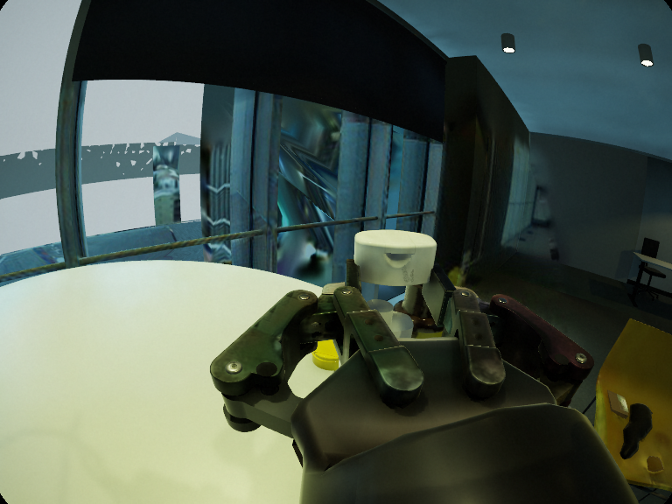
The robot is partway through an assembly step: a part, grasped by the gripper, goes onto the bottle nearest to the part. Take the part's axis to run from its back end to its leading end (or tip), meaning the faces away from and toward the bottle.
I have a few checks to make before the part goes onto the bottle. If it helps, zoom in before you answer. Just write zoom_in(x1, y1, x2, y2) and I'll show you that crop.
zoom_in(320, 230, 430, 340)
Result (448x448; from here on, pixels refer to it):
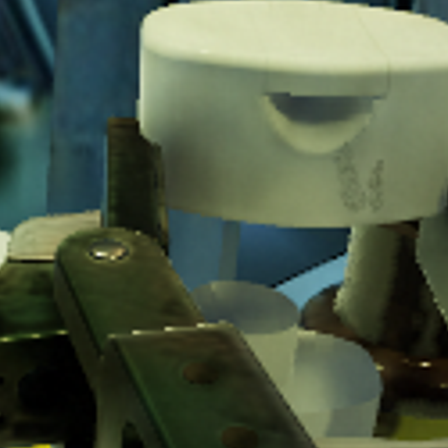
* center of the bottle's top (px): (241, 306)
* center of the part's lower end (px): (295, 180)
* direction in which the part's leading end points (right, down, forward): [-0.02, 0.93, 0.36]
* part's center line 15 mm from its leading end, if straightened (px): (306, 81)
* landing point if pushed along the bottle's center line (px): (279, 310)

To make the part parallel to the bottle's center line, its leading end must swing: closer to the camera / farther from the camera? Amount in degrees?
5.2° closer

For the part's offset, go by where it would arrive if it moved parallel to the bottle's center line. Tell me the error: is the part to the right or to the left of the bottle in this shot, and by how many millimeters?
To the right, 6 millimeters

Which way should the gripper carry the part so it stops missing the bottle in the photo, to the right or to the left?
It should carry it to the left.
